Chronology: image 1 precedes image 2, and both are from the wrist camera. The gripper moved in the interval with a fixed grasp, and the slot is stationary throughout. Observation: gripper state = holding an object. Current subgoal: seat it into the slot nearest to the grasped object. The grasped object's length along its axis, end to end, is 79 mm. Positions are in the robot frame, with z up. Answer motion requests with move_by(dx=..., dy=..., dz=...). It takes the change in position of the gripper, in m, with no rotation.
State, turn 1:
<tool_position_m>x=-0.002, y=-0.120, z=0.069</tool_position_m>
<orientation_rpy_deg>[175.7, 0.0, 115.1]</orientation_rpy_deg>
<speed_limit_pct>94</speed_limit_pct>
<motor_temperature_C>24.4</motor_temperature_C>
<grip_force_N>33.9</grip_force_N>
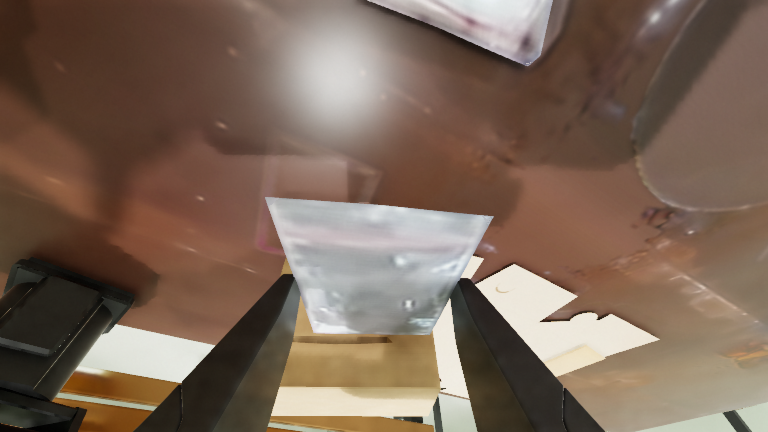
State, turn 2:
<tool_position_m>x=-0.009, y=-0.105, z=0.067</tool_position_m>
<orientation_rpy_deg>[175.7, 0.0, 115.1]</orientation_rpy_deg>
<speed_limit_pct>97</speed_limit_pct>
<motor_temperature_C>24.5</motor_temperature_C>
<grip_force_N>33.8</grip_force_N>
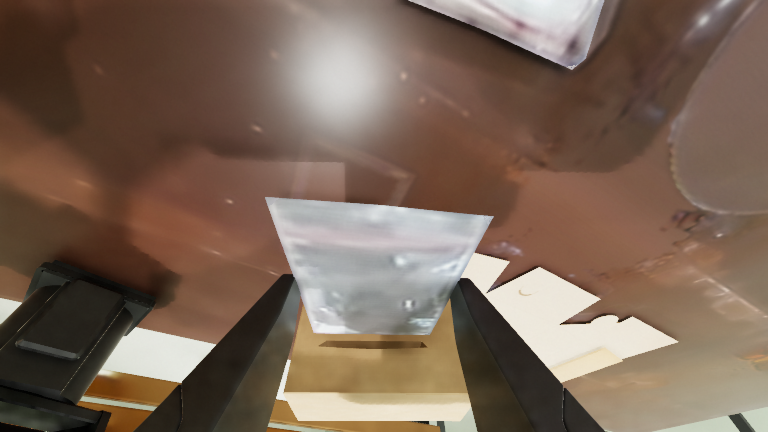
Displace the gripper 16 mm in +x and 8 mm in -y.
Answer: move_by(dx=0.016, dy=-0.008, dz=0.000)
